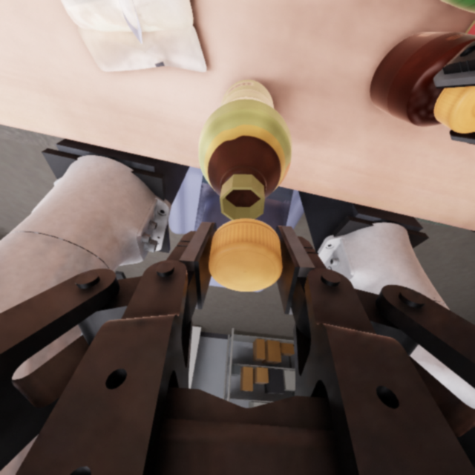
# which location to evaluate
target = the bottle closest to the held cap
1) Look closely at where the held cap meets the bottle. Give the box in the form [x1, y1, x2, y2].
[140, 140, 300, 300]
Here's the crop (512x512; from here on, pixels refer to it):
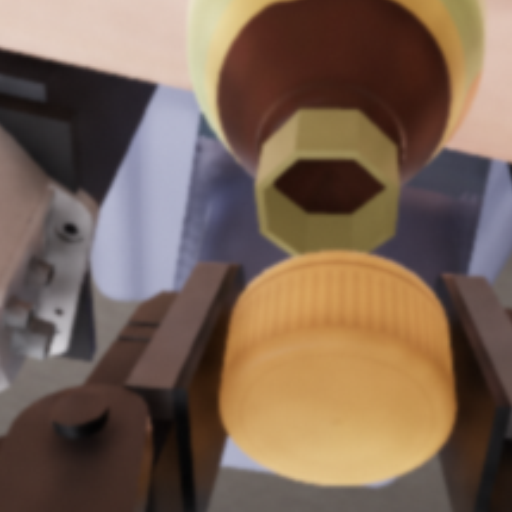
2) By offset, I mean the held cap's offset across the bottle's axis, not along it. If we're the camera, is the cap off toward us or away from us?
away from us
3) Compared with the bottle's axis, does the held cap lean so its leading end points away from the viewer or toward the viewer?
Away
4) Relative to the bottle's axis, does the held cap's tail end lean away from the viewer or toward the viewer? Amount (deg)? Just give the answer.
Toward, 8°
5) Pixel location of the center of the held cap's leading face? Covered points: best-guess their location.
(338, 335)
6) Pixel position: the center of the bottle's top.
(326, 211)
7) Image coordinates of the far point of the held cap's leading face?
(333, 405)
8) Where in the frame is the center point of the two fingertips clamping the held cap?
(336, 341)
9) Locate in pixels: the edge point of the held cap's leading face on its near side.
(343, 246)
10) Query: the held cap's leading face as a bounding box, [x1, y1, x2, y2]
[231, 246, 446, 405]
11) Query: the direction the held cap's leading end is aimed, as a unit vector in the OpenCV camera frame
[0.05, -0.65, 0.76]
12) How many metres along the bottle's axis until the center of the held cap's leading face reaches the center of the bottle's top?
0.026 m
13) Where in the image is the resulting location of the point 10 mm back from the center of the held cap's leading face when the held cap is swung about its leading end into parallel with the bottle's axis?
(336, 391)
